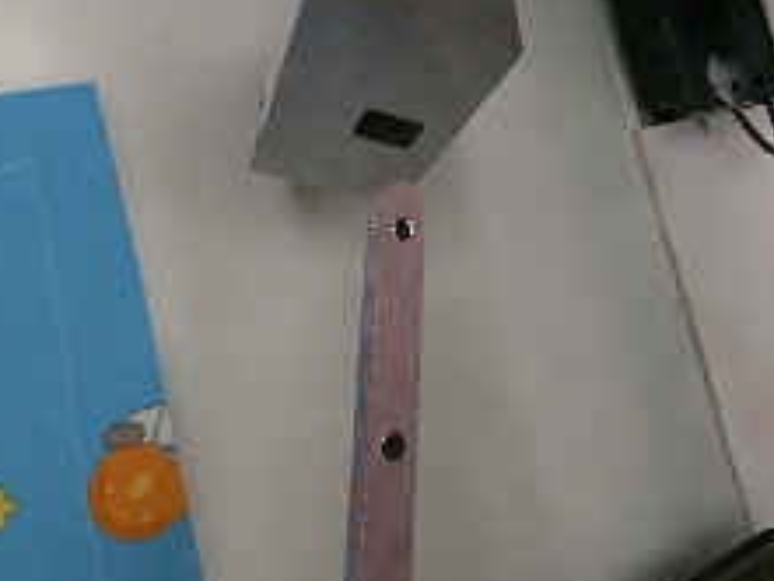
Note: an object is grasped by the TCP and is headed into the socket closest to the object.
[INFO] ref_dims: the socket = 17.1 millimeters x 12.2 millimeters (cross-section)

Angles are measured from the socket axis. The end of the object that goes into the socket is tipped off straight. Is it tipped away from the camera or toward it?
toward
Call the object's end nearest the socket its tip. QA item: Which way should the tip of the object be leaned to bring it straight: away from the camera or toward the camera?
The tip should be leaned 14° away from the camera.
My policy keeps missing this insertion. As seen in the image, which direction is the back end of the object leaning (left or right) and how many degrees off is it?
Left, 2 degrees
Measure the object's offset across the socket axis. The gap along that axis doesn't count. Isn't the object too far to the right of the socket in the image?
Yes
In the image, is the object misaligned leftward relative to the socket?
No
